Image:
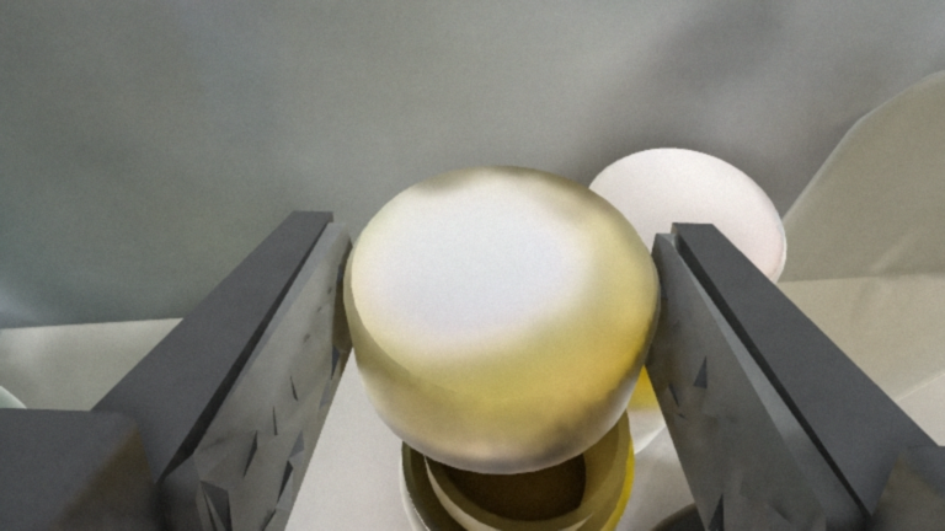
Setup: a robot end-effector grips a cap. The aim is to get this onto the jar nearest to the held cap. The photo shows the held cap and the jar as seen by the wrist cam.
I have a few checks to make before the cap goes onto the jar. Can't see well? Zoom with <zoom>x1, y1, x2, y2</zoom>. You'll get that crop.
<zoom>270, 41, 760, 531</zoom>
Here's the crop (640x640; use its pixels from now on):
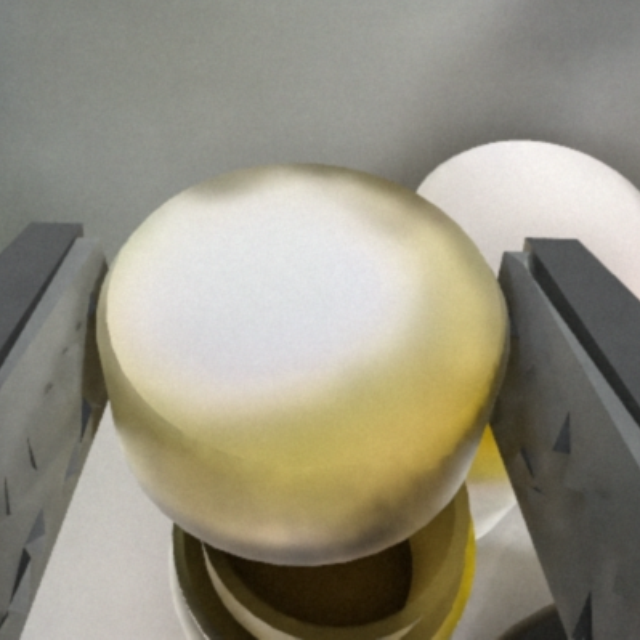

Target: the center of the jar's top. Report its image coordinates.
(333, 497)

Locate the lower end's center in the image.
(296, 395)

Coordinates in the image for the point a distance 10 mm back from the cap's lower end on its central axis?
(300, 326)

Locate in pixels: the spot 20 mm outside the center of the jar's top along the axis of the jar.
(356, 413)

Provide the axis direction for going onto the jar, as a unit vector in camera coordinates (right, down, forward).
[-0.01, 0.53, 0.85]

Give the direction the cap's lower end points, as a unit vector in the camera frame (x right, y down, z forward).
[-0.01, 0.64, 0.76]

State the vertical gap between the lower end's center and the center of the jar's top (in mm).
10 mm

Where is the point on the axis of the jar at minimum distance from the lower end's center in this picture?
(343, 458)

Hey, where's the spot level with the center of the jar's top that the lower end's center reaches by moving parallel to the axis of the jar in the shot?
(291, 439)

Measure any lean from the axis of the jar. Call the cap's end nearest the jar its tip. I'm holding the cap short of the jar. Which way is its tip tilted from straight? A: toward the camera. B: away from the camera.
A

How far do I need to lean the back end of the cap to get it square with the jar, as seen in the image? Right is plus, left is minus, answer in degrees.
2.1°

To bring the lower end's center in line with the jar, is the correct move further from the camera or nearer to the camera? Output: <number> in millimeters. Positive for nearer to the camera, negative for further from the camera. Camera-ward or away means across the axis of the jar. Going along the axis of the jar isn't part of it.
5
